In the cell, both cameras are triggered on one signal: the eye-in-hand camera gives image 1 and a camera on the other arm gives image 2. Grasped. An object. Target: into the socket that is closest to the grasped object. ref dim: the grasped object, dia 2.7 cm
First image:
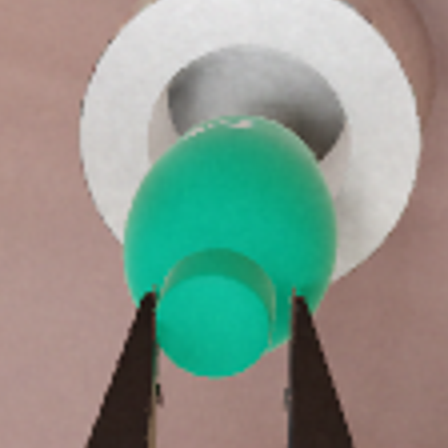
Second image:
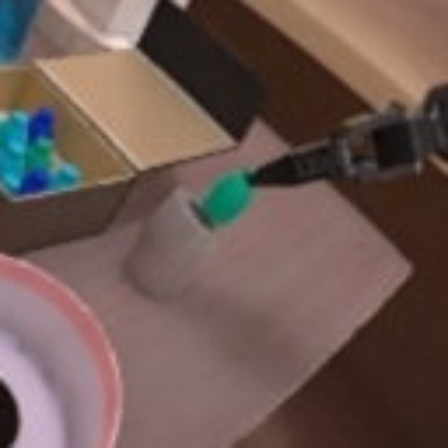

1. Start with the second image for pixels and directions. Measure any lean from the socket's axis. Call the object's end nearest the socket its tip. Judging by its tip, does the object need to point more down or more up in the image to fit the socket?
down

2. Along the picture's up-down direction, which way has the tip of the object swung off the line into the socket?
Upward

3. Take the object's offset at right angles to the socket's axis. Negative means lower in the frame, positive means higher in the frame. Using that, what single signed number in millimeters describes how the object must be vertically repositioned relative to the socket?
+5 mm
